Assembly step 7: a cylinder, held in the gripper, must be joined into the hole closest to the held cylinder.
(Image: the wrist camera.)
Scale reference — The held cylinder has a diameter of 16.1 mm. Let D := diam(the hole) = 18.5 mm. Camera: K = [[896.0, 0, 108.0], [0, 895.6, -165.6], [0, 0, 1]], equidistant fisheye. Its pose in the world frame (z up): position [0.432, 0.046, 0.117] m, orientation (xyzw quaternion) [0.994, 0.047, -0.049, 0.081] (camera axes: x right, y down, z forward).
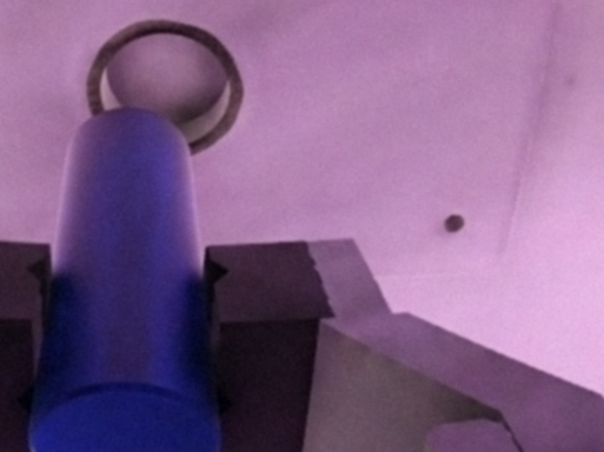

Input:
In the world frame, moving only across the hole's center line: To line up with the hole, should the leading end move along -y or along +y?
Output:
+y
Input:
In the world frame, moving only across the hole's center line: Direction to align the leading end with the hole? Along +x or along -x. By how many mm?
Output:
4 mm +x
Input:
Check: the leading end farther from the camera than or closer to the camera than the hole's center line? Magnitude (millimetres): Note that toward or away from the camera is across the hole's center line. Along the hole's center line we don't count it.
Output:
3 mm farther
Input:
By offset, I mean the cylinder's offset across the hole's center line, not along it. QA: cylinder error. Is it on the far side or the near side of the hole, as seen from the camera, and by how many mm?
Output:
Far side, 3 mm
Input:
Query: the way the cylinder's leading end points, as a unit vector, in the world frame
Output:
[-0.08, 0.01, -1.00]
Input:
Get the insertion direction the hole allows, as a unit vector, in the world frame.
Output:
[0.00, 0.00, -1.00]
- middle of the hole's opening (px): (164, 93)
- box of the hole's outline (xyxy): [100, 33, 229, 149]
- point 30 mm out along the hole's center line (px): (152, 205)
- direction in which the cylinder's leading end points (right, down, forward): [0.03, -0.18, 0.98]
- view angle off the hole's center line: 26°
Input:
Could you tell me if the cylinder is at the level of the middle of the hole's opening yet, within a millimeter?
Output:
no
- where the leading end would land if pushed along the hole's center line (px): (137, 108)
